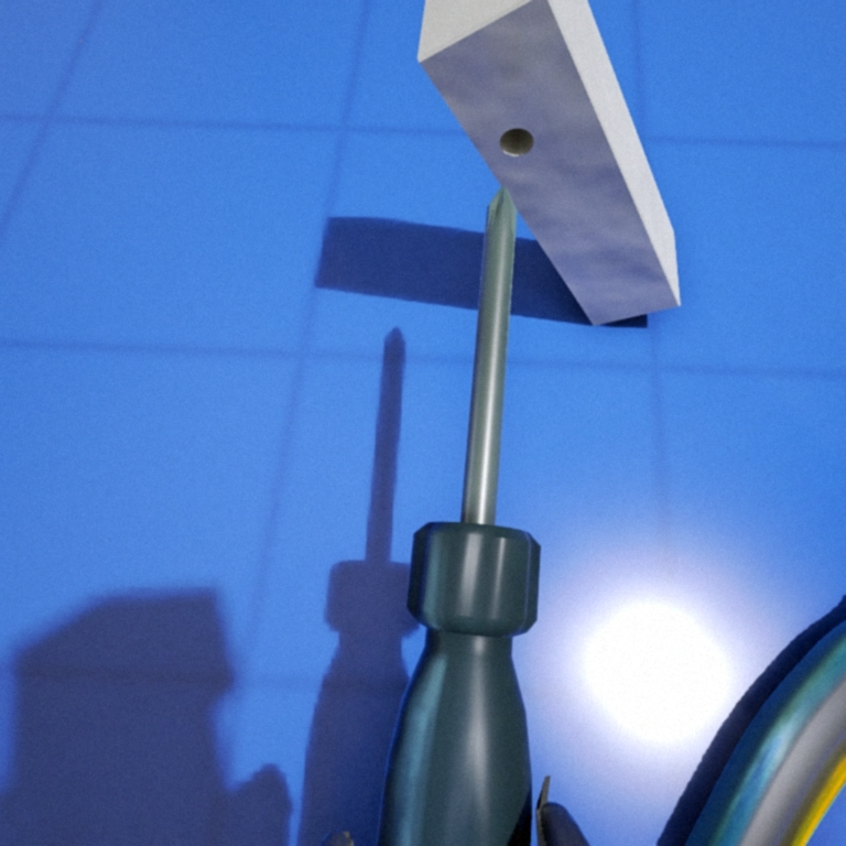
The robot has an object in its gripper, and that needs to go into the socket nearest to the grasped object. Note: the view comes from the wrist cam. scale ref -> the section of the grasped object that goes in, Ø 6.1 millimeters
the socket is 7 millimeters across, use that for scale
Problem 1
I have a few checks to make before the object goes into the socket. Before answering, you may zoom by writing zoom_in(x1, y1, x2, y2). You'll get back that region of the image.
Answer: zoom_in(410, 50, 650, 290)
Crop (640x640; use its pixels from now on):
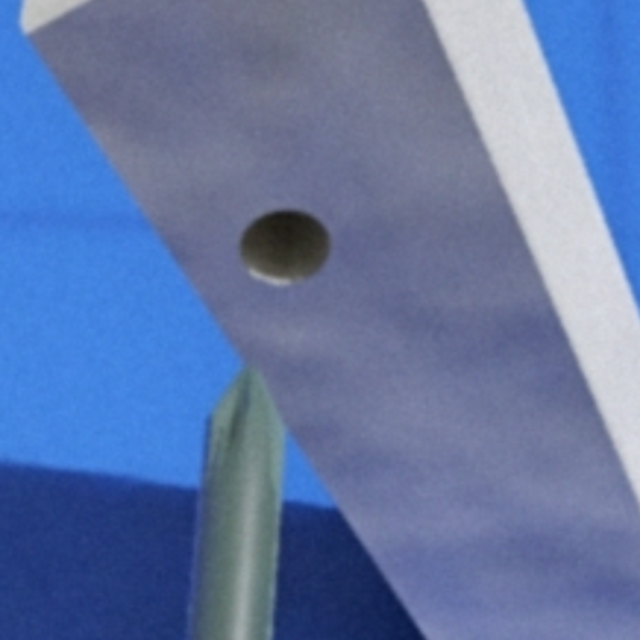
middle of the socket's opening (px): (284, 248)
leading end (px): (249, 370)
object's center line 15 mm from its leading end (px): (236, 544)
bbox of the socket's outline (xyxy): [239, 210, 330, 284]
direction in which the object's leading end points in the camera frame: [0.10, -0.96, 0.26]
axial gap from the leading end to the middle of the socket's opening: 10 mm
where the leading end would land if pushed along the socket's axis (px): (254, 276)

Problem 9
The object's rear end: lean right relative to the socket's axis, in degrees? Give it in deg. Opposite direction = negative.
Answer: -1

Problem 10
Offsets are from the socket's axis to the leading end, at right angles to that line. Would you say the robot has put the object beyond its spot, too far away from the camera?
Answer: Yes

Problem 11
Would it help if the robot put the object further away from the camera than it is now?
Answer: No

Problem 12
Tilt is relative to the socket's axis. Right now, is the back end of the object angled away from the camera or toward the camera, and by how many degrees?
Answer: Away from the camera, 8 degrees
